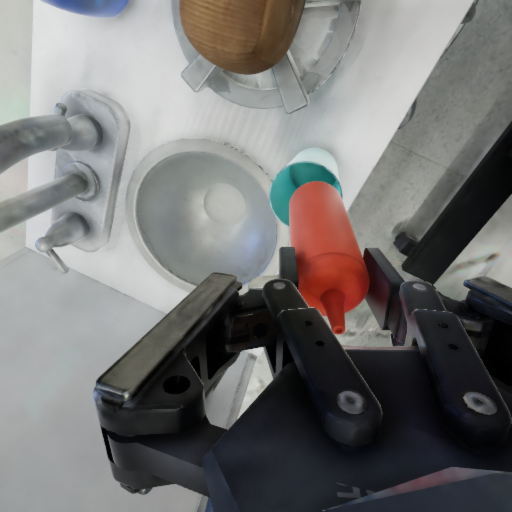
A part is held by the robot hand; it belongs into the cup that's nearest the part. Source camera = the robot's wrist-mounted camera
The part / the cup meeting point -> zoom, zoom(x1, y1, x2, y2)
zoom(120, 120, 390, 390)
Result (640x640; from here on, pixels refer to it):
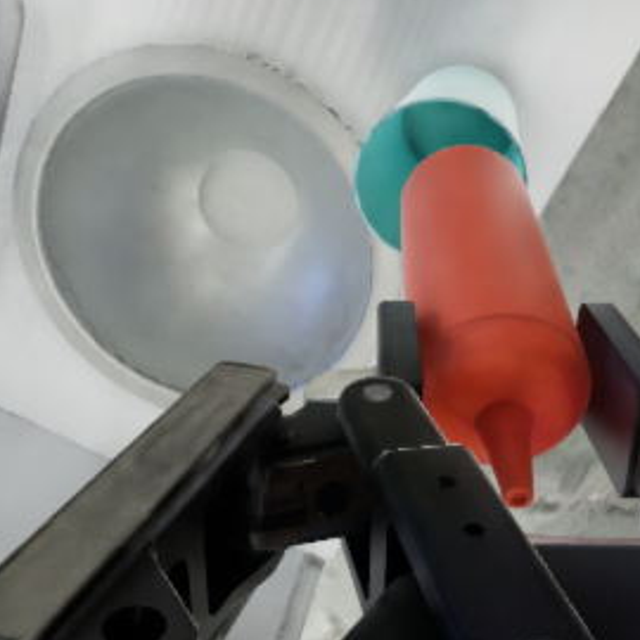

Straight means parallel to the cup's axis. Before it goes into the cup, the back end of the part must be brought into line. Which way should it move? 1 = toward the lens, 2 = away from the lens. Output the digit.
1

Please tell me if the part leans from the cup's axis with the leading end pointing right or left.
Left

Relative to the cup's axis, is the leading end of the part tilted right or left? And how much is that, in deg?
Left, 10.4 degrees

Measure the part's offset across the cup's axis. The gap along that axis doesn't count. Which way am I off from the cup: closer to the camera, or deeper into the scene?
Deeper into the scene.

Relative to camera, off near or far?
Far

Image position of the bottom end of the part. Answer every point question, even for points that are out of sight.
[462, 201]

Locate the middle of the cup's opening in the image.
[438, 185]

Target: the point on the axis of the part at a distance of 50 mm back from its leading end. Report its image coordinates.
[480, 298]

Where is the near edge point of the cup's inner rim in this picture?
[460, 103]

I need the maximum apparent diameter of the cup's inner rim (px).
167 px

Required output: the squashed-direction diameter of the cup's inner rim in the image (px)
159 px

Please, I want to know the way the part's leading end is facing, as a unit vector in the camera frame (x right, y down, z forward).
[0.06, -0.55, 0.83]

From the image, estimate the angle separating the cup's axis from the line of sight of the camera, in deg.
19.8 degrees

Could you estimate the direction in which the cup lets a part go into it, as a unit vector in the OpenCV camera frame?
[0.23, -0.47, 0.85]
